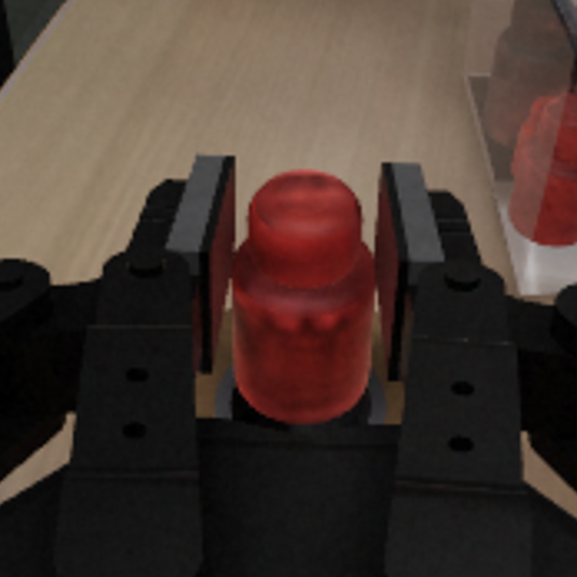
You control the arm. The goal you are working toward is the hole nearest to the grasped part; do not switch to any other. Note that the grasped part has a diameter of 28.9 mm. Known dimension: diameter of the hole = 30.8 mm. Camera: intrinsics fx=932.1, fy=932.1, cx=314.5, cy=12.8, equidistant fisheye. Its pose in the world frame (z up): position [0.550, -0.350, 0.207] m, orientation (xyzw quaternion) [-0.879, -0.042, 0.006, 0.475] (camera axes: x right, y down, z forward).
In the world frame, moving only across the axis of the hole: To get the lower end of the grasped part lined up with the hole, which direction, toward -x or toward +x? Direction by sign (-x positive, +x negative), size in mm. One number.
0
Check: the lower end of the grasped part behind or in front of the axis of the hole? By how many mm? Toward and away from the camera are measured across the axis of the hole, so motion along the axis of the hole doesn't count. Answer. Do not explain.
Behind, 4 mm
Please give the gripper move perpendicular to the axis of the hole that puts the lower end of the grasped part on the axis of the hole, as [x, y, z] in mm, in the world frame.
[0.3, -3.5, 0.0]
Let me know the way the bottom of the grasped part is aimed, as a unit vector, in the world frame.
[0.01, 0.00, -1.00]
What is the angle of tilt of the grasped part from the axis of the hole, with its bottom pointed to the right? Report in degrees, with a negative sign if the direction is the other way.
0
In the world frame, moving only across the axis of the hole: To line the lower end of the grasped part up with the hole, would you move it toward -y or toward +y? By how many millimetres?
-y, 4 mm
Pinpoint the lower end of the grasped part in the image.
(301, 370)
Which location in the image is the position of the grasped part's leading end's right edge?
(369, 372)
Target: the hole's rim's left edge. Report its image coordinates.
(230, 400)
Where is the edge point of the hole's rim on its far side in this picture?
(302, 348)
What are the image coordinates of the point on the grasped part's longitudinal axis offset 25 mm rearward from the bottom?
(303, 298)
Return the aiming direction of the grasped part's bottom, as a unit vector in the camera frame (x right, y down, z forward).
[-0.02, 0.84, 0.54]
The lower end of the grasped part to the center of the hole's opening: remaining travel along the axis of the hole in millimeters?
8 mm
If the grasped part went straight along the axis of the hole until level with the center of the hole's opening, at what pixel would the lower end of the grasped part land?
(301, 390)
